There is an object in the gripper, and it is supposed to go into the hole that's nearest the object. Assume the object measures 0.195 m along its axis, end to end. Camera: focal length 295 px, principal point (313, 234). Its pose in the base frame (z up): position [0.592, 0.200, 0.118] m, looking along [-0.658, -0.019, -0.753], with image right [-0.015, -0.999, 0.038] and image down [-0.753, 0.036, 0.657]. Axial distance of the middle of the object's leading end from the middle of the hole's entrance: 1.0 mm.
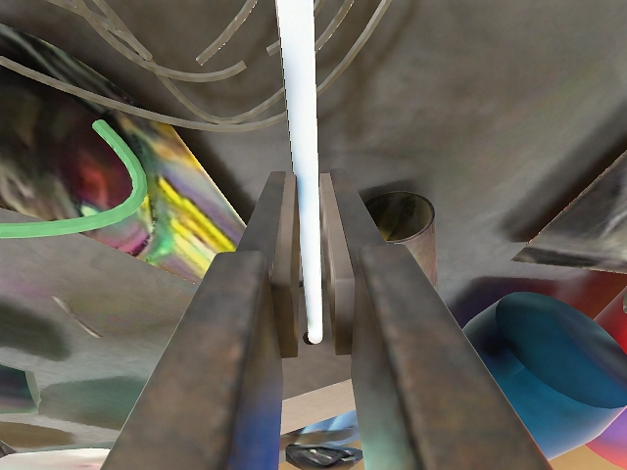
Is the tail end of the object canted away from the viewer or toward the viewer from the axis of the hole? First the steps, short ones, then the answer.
If it were straight, the object would be seen about 30° from end-on
It's seen about 28° from end-on
Its tail end leans 30 - 28 = 2° toward the viewer, so its leading end points away from the viewer
Answer: toward

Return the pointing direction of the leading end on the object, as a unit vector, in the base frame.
[-1.00, -0.02, -0.03]

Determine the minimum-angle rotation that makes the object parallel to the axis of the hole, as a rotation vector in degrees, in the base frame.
[0, 2, -1]

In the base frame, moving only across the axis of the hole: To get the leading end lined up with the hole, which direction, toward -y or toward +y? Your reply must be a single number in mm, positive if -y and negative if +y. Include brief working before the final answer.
Move to the right ≈ -2.7 mm, along [0.00, -1.00, 0.01]
Move away from the viewer ≈ 0.5 mm, along [0.00, -0.01, -1.00]
y: -2.7 × -1.0 + 0.5 × -0.01 = 2.7 mm
Answer: -2.7

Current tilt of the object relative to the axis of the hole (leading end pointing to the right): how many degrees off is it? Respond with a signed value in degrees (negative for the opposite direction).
1

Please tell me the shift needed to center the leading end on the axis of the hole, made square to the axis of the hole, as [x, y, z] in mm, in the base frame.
[0.0, 2.7, -0.5]
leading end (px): (315, 337)
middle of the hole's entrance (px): (310, 337)
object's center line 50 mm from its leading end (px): (311, 280)
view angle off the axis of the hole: 30 degrees
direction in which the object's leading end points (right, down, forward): [0.04, 0.73, 0.68]
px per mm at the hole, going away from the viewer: 1.7
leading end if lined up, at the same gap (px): (310, 336)
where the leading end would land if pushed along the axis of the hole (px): (315, 338)
